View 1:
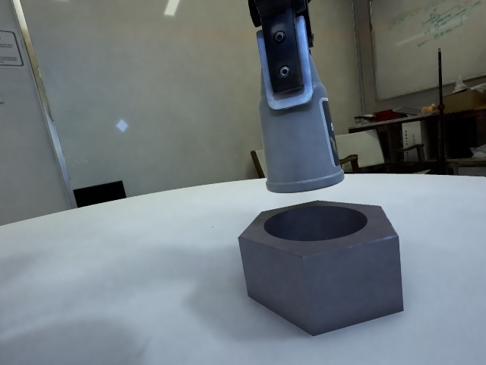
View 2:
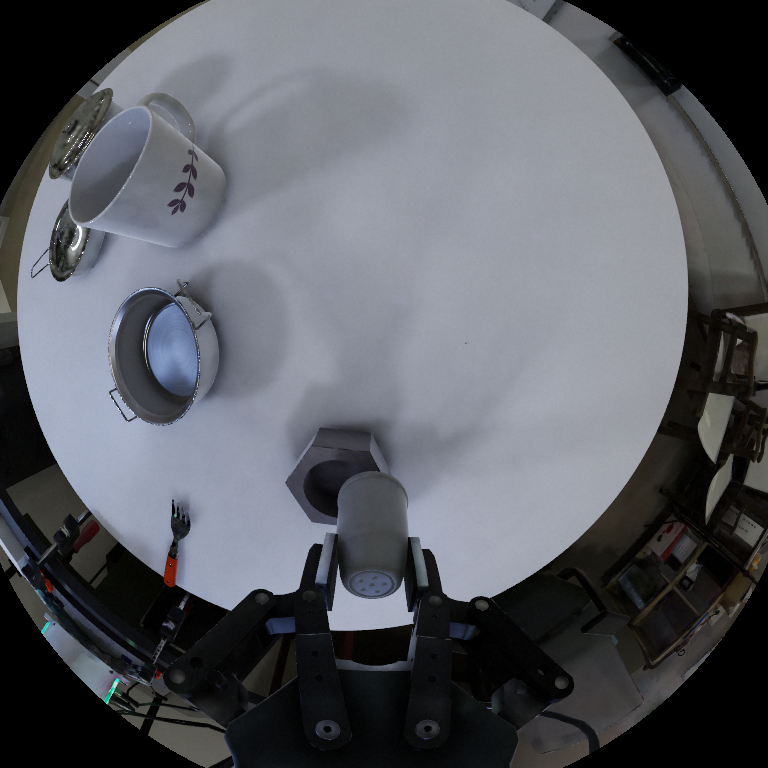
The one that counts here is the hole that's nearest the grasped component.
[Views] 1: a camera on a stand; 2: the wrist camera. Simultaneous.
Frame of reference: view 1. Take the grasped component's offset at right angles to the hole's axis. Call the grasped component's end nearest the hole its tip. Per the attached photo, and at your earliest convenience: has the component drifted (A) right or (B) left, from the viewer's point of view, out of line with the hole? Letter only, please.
B
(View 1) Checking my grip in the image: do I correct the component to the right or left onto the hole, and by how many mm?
Right, 1.9 mm
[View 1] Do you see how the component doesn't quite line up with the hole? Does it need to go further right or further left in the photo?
It needs to go further right.
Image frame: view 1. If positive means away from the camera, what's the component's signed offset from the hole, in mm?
+24.6 mm
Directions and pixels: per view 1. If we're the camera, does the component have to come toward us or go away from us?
toward us
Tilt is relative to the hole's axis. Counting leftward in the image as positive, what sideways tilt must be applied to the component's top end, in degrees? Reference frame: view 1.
-2°
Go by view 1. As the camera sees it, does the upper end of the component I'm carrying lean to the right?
No
